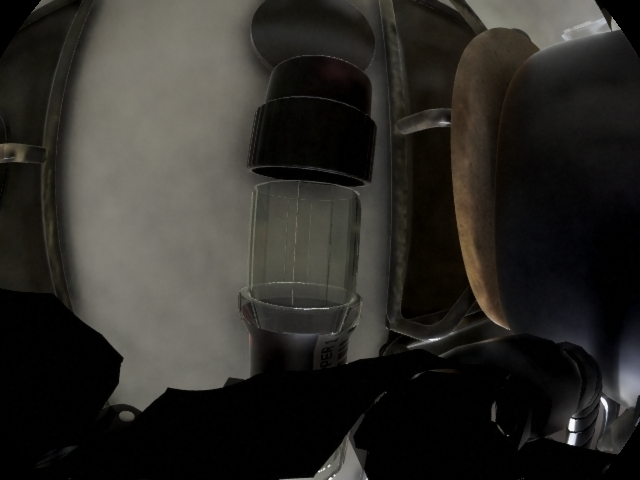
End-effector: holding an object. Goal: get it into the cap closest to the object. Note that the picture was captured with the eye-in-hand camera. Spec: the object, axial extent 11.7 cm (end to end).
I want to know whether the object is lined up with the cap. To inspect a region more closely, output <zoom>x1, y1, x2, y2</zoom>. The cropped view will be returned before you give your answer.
<zoom>170, 130, 440, 400</zoom>
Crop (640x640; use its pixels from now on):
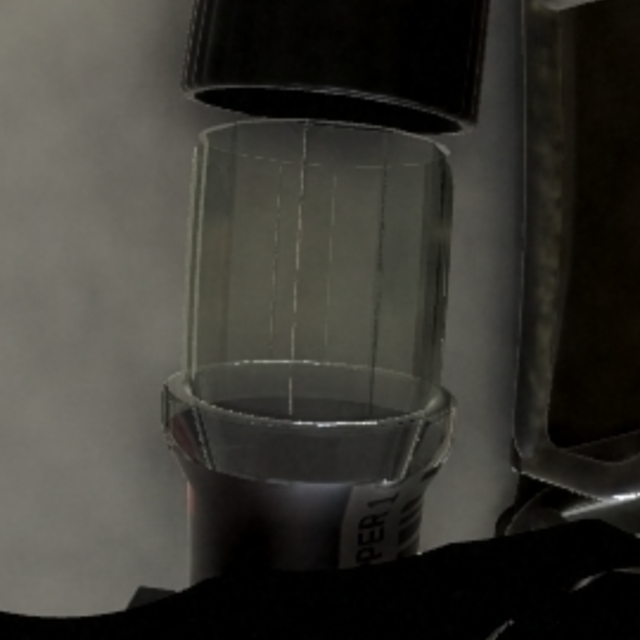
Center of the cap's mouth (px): [328, 112]
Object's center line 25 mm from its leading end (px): [313, 319]
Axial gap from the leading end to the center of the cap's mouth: 5.0 mm
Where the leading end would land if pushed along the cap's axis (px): [328, 112]
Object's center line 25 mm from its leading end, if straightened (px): [304, 315]
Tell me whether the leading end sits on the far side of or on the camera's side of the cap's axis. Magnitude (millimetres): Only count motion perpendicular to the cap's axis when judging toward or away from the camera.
Hard to tell from this view: somewhere between 10.0 mm to the camera's side and 3.0 mm to the far side. I'd look again from closer, or from another side.
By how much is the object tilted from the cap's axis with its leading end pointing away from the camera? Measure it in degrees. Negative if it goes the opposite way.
7
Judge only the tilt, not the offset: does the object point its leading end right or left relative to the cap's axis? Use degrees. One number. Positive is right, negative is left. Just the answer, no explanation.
-3
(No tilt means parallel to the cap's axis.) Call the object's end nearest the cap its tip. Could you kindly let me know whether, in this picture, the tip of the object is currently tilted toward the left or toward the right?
The tip is tilted toward the left.
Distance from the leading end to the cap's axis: 0.4 mm
